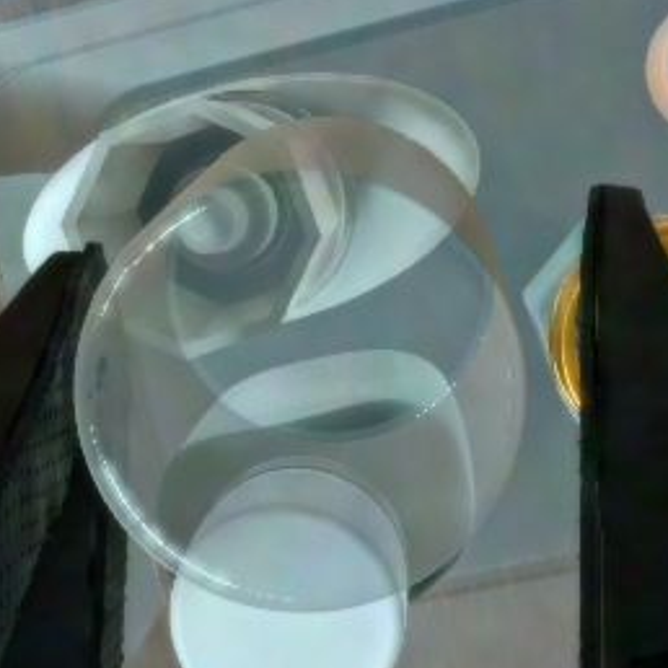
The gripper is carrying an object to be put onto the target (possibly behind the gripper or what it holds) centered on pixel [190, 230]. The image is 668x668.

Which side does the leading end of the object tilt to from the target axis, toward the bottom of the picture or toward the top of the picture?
up
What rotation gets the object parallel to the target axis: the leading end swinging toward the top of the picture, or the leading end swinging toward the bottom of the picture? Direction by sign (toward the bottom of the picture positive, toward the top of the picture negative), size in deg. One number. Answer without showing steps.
+4.0
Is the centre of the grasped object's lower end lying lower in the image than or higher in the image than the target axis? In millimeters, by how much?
lower, 5 mm
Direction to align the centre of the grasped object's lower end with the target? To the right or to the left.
left
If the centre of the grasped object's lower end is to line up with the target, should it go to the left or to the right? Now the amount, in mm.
left, 14 mm
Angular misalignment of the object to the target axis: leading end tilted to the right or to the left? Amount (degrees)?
left, 0.6°
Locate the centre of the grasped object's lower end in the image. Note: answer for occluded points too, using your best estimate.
(329, 281)
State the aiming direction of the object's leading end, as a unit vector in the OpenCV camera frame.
[0.06, -0.16, 0.99]
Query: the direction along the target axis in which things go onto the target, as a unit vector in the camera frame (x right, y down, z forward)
[0.07, -0.09, 0.99]
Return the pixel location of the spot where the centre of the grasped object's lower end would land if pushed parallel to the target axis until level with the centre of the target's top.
(331, 277)
